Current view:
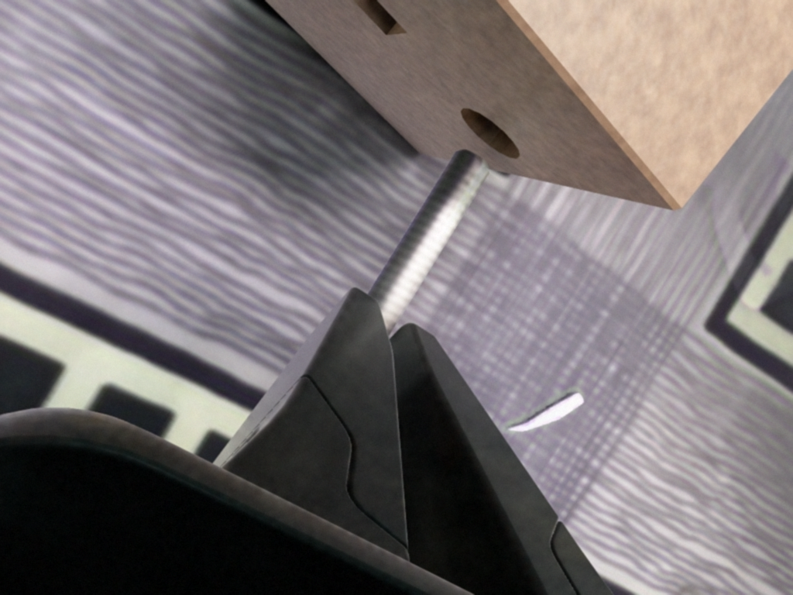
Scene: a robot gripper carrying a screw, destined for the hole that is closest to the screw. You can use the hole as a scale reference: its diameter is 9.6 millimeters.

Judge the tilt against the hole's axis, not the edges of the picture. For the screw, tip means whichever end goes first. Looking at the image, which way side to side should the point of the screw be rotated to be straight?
Right
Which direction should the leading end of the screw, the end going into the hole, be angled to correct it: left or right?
right
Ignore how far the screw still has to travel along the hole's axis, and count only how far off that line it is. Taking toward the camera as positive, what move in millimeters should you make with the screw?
5.3 mm
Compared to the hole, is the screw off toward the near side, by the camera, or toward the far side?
Toward the far side, 5.3 mm.
